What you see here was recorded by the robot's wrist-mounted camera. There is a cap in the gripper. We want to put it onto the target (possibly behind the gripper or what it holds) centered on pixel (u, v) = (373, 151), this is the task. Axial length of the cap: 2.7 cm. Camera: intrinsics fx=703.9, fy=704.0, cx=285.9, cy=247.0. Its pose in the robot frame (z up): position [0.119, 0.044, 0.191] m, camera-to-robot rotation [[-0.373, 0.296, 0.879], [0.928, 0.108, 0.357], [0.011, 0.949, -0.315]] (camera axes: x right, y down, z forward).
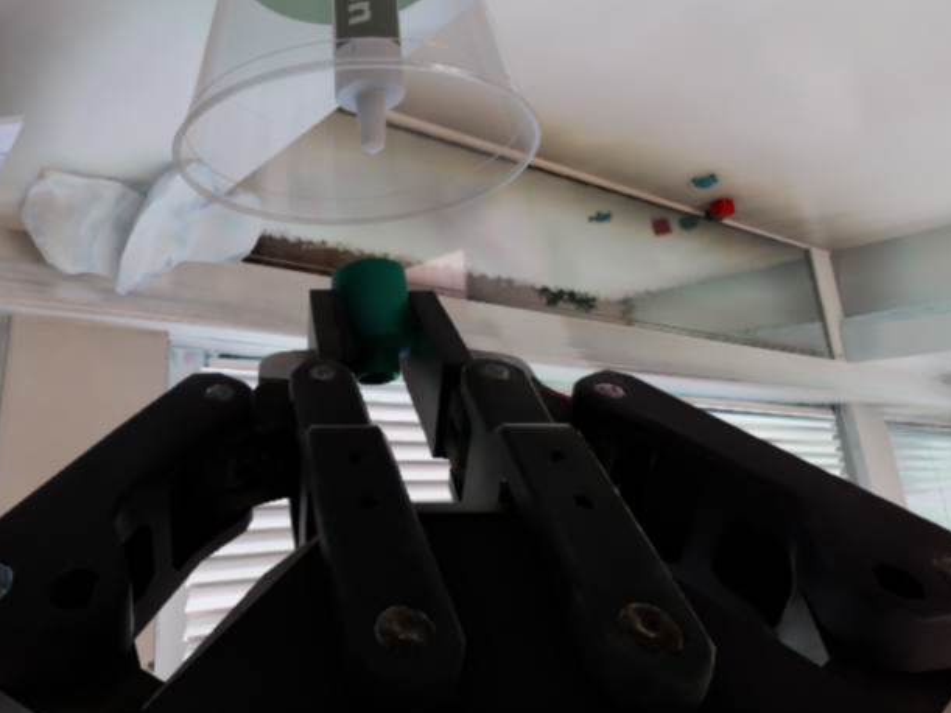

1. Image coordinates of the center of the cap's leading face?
x=367, y=273
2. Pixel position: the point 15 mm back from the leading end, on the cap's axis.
x=372, y=329
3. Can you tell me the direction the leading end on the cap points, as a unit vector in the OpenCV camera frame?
[-0.02, -0.86, 0.52]
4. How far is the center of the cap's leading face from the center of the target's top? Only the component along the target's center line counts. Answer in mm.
29.7 mm
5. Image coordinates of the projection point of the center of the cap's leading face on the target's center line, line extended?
x=379, y=265
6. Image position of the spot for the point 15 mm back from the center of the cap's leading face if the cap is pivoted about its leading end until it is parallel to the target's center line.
x=370, y=333
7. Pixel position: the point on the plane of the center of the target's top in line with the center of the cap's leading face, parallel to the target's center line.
x=361, y=164
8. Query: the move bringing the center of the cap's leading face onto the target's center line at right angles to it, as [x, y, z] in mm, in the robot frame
[-7.5, -0.8, 0.0]
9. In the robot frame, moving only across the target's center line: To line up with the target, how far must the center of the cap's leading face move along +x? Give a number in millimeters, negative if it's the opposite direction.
-7.5
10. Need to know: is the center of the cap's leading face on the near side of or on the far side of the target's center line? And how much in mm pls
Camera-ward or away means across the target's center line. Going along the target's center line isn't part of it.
far side, 7.0 mm
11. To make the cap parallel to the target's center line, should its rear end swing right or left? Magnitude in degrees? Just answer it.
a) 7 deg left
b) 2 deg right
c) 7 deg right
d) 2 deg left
d
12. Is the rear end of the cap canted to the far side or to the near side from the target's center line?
near side
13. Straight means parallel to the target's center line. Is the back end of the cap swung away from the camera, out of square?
No
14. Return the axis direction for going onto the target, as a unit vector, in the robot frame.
[0.00, 0.00, -1.00]
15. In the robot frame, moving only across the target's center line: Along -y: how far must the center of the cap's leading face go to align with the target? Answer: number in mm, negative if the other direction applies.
0.8
